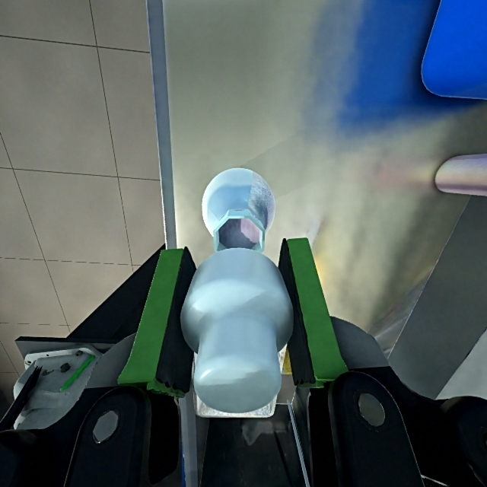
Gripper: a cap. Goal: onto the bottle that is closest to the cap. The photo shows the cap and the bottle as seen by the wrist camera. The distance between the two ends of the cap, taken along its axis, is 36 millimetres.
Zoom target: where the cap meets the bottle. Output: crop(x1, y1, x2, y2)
crop(110, 180, 360, 430)
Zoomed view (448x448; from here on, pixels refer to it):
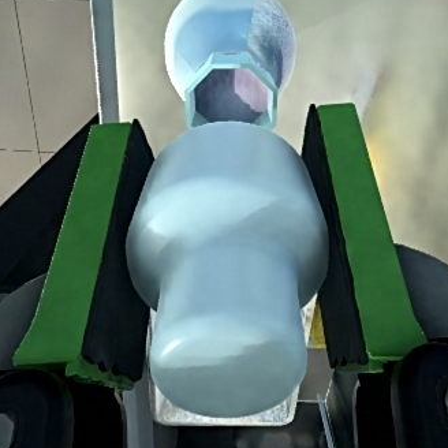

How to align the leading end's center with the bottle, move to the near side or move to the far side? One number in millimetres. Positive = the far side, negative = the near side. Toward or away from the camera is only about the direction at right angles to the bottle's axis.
-7.5

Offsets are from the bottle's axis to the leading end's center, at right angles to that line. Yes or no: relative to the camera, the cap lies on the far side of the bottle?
Yes

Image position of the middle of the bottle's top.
(231, 109)

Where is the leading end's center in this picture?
(229, 191)

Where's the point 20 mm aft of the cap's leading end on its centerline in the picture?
(229, 266)

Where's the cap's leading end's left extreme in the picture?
(148, 192)

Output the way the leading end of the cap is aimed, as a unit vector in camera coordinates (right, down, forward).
[-0.03, -0.38, 0.92]

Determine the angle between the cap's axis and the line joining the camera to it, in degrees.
36

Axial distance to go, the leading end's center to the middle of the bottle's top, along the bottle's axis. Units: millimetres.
30.9 mm

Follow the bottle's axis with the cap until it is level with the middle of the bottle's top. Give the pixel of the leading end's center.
(229, 132)

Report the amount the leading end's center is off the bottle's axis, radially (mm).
7.6
